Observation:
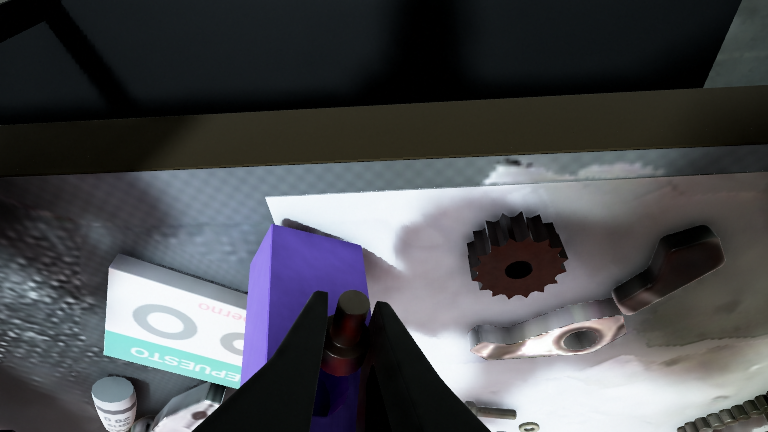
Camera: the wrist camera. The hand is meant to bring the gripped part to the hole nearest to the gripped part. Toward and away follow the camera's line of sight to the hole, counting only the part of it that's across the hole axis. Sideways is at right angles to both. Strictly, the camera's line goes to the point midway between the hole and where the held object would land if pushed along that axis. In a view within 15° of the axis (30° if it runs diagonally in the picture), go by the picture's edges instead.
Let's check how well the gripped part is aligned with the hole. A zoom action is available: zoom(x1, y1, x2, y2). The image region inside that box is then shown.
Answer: zoom(210, 222, 420, 432)
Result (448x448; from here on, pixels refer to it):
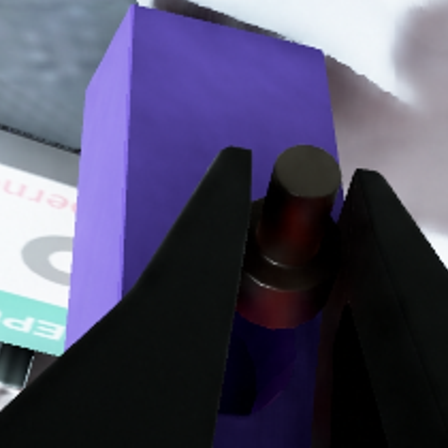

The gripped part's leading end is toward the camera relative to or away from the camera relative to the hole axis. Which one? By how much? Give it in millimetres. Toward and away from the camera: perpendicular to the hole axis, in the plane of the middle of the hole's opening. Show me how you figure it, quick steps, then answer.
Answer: Leading end at (276, 279), hole at (230, 339)
Gap along the axis ≈ 12.7 mm
Pushed straight in, it lands at (232, 325)
Its miss has a component of 11.2 px away from the camera
Scale that way ≈ 7.32 px/mm
Offset = 11.2 / 7.32 = 1.5 mm
Answer: 1.5 mm away

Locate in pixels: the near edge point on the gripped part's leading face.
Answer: (240, 318)

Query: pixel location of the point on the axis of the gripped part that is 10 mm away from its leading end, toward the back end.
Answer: (291, 226)

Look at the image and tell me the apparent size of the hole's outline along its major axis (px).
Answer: 148

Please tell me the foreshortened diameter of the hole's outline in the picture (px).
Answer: 129

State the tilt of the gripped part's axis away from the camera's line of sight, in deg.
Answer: 34

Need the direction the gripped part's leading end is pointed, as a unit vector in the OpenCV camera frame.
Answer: [-0.23, 0.77, 0.60]
